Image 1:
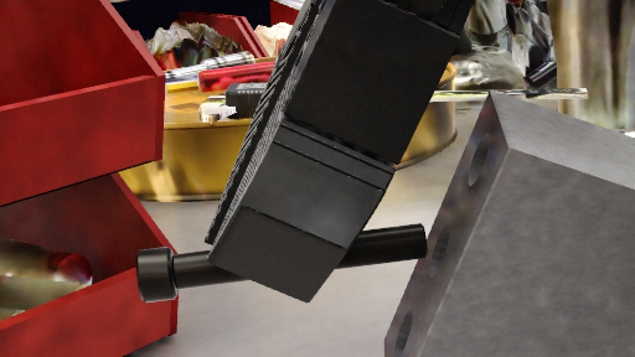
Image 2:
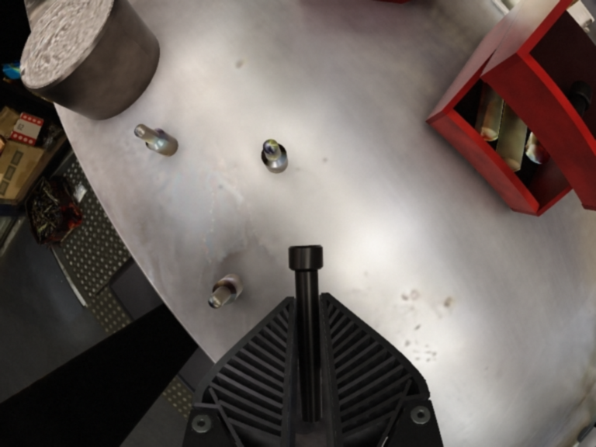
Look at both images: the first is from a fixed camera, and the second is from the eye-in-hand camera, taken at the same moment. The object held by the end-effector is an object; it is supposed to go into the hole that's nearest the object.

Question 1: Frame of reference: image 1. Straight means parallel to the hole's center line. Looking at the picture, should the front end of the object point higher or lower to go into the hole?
lower
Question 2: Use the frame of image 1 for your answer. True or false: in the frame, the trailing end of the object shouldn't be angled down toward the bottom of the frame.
True
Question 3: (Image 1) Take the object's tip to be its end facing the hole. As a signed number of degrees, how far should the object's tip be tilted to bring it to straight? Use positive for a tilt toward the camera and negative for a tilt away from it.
-4°
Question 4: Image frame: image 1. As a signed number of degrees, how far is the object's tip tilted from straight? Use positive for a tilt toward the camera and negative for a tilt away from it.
+4°
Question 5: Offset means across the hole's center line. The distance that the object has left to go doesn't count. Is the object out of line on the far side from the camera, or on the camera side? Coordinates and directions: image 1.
On the far side from the camera, 3 mm.
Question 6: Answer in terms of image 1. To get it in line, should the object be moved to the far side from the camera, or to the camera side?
To the camera side, 3 mm.
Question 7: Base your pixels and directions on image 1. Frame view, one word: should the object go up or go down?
down
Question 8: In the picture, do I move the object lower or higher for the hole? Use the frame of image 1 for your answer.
Move it lower in the picture.
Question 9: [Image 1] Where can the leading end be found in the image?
(424, 240)
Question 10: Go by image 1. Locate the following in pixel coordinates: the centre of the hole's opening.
(439, 250)
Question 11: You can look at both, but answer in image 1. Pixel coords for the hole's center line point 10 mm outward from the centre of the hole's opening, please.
(400, 237)
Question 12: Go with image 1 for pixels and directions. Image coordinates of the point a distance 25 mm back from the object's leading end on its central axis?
(322, 253)
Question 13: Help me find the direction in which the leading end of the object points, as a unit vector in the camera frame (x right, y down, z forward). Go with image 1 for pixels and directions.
[0.99, -0.12, 0.03]
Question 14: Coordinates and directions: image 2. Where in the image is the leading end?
(311, 417)
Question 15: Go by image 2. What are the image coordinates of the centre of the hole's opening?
(303, 421)
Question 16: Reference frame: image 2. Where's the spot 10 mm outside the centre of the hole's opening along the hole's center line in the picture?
(303, 409)
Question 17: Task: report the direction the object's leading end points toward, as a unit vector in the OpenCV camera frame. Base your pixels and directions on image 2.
[0.04, 1.00, -0.06]
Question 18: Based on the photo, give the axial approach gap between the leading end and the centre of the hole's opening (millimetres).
4
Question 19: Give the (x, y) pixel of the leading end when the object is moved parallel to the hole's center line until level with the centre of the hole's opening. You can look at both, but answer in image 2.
(311, 421)
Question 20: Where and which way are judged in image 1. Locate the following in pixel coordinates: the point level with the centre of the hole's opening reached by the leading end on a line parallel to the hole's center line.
(438, 244)
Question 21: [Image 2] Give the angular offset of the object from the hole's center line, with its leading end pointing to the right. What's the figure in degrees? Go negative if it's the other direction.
5
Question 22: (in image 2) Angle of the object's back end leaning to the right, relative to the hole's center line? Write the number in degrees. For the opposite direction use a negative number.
-5
